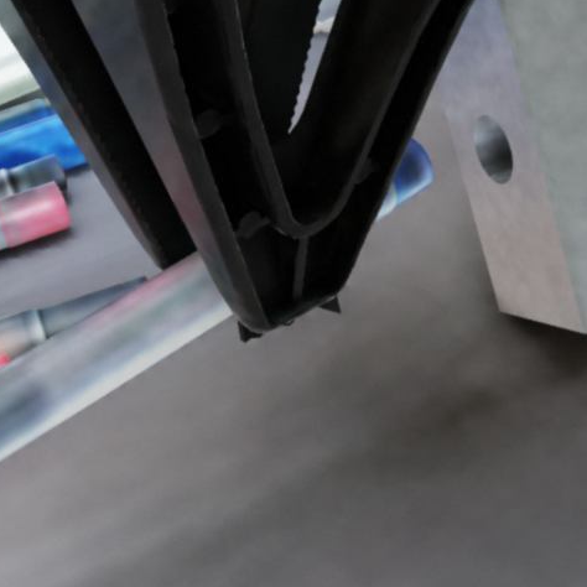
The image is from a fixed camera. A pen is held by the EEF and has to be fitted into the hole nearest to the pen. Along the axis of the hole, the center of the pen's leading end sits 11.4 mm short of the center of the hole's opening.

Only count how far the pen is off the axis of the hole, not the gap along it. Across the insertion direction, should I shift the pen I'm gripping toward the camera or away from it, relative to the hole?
I should shift it away from the camera.
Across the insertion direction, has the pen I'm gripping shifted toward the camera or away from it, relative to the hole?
It has shifted toward the camera.
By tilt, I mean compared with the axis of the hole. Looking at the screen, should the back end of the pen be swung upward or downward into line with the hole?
upward
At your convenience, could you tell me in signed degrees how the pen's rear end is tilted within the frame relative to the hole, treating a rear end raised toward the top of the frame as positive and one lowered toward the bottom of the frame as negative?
-10°
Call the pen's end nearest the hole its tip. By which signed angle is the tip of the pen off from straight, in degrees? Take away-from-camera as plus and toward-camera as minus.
+15°
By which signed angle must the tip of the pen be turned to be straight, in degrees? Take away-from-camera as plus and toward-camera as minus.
-15°
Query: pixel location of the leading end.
(413, 161)
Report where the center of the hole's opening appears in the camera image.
(492, 149)
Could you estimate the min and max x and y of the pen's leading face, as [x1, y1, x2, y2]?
[391, 133, 435, 187]
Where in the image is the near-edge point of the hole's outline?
(509, 144)
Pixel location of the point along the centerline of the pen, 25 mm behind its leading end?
(262, 253)
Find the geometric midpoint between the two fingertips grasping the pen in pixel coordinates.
(249, 280)
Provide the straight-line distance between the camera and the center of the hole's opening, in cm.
13.4 cm
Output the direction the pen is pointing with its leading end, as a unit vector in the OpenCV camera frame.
[0.79, -0.49, 0.36]
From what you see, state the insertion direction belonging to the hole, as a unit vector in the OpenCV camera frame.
[0.93, -0.34, 0.12]
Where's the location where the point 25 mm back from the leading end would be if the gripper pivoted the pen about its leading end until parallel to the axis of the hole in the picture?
(229, 225)
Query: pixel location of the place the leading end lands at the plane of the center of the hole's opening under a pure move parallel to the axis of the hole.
(493, 132)
